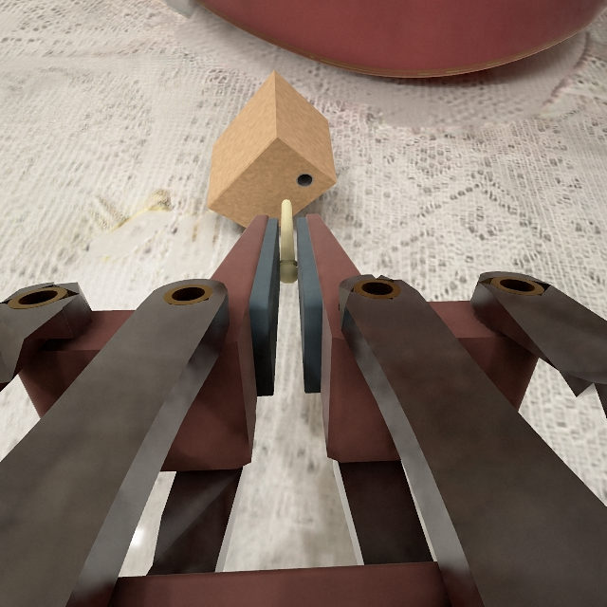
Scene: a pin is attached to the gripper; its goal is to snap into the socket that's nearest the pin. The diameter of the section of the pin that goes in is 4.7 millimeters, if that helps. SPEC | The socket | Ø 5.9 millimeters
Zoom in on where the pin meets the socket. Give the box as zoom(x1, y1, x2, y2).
zoom(190, 90, 390, 290)
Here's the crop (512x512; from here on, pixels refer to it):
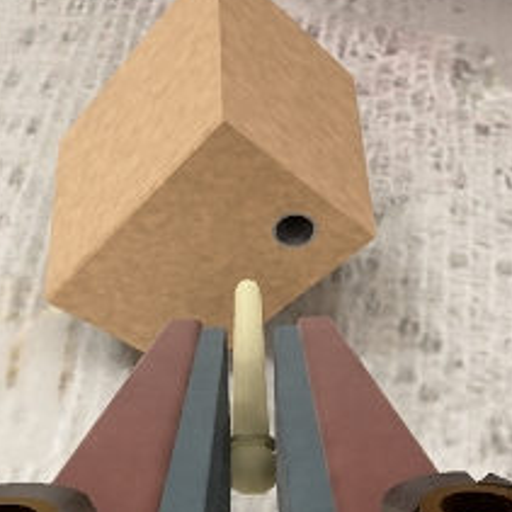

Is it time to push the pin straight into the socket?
Not yet. Swing the pin's back end 13° to the near side, pivoting on its leading end. Move the pin 7 mm right and 6 mm to the far side. Then push it straight in.

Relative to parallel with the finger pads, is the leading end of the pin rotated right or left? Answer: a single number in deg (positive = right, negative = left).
0

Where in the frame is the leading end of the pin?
(247, 284)

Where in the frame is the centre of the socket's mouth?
(294, 230)

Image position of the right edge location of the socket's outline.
(314, 229)

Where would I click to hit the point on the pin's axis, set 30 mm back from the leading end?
(252, 493)

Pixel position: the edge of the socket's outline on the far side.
(295, 245)

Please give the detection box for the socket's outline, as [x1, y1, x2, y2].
[275, 215, 313, 245]

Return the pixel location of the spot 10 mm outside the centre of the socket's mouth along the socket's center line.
(298, 280)

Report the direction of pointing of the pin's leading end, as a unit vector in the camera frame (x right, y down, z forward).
[-0.03, -0.97, 0.23]

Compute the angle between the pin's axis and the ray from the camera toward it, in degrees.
59°

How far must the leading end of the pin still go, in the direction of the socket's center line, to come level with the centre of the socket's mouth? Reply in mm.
16 mm

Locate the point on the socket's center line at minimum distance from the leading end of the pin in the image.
(301, 309)

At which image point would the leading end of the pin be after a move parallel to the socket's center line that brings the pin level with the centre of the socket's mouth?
(243, 203)
